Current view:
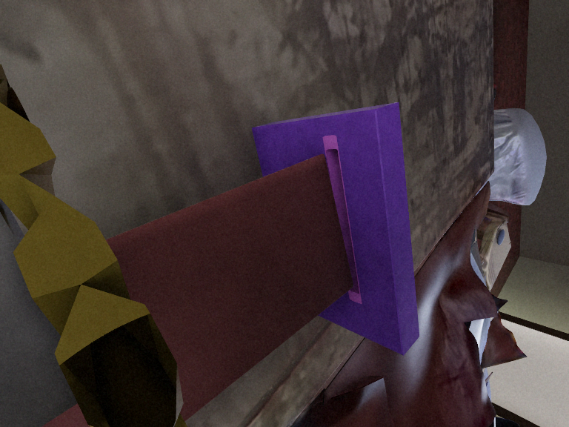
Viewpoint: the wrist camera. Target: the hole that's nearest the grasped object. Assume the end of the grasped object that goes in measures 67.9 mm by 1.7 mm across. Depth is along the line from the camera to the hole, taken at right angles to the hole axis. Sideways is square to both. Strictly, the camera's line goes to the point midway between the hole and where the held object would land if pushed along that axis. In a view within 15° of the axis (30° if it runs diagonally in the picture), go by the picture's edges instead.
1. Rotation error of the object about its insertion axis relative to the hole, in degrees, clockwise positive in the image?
-2
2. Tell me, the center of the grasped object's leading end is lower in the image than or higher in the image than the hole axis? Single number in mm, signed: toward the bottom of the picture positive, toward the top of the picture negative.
-1.7
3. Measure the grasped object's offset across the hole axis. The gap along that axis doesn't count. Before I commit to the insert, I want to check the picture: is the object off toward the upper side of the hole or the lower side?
It's off toward the upper side in the picture.
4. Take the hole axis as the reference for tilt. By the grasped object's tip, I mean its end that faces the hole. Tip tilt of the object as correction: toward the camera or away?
As correction, the tip should be tilted 2° away from the camera.
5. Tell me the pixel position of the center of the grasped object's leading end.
(339, 224)
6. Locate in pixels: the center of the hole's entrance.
(343, 226)
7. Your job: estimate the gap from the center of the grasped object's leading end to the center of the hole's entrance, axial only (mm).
1.3 mm
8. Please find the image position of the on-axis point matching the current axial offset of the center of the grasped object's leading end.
(341, 227)
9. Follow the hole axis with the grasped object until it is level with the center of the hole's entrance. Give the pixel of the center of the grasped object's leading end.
(341, 223)
